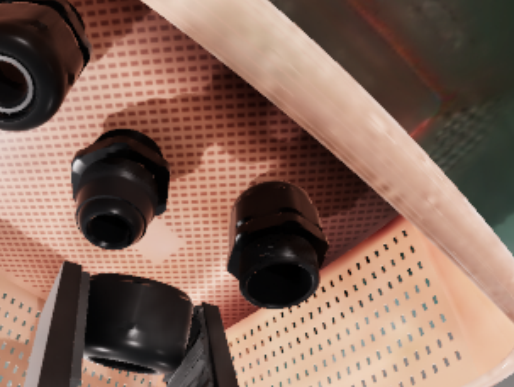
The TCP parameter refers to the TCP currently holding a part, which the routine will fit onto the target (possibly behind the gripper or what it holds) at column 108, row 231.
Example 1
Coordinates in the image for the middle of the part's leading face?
(138, 292)
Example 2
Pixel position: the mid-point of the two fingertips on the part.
(128, 314)
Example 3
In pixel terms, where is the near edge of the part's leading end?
(143, 276)
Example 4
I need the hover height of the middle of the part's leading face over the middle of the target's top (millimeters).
20 mm
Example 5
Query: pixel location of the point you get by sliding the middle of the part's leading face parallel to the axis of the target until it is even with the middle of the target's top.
(145, 250)
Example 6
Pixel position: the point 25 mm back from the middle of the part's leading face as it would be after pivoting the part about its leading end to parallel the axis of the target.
(128, 353)
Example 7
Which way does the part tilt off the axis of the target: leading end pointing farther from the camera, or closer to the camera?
Closer
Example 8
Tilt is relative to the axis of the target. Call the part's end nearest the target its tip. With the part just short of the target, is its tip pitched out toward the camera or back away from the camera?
Out toward the camera
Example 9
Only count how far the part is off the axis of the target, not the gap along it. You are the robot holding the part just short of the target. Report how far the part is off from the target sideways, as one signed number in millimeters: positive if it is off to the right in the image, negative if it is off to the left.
+15 mm
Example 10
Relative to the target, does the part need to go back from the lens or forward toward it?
Forward toward the lens, 6 mm.
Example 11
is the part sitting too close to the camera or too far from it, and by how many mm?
too far from the camera, 6 mm
